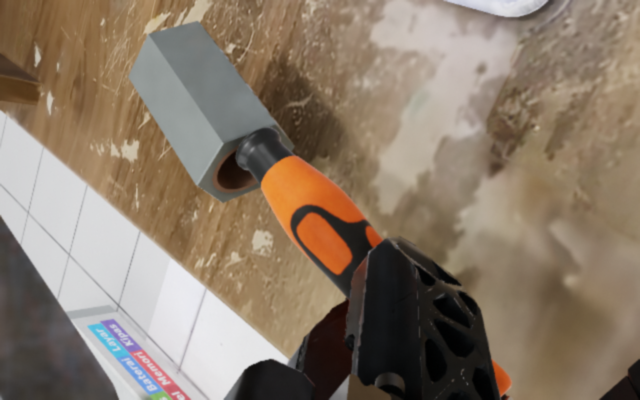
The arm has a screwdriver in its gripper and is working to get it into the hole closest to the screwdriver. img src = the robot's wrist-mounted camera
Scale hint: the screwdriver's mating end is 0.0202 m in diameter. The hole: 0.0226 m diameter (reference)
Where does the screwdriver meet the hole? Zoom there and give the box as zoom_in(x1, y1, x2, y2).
zoom_in(70, 0, 430, 360)
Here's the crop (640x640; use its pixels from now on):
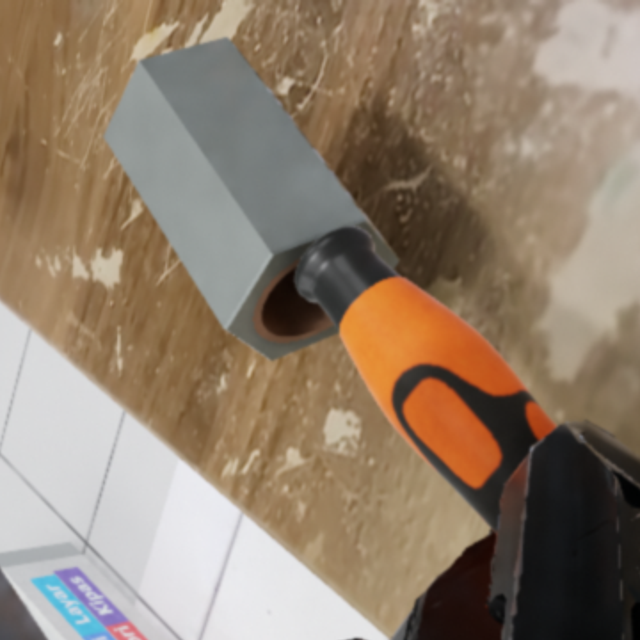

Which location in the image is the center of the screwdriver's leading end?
[327, 255]

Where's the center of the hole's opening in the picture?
[316, 294]

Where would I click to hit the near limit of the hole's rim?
[296, 266]

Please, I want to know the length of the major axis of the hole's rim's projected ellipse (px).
122

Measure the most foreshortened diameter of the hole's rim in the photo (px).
65

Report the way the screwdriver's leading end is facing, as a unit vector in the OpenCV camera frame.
[-0.61, -0.68, 0.40]

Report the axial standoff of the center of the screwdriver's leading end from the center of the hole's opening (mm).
3.0

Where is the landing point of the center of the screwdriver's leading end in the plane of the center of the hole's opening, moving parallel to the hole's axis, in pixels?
[318, 244]

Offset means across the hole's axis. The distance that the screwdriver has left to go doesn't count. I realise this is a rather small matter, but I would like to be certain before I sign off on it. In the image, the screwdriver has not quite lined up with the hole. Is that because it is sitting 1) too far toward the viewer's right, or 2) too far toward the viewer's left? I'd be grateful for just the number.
1

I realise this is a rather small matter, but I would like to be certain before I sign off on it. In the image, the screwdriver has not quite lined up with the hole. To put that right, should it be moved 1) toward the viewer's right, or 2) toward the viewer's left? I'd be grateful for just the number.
2

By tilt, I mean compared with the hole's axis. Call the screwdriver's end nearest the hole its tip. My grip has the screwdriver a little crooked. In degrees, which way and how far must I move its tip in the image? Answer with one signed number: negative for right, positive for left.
-5.1°

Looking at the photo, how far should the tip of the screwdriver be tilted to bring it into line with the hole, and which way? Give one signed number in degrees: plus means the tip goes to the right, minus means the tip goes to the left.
5.1°

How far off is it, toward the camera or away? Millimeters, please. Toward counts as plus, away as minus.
+13.1 mm

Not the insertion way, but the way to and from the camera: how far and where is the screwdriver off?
13.1 mm too close to the camera
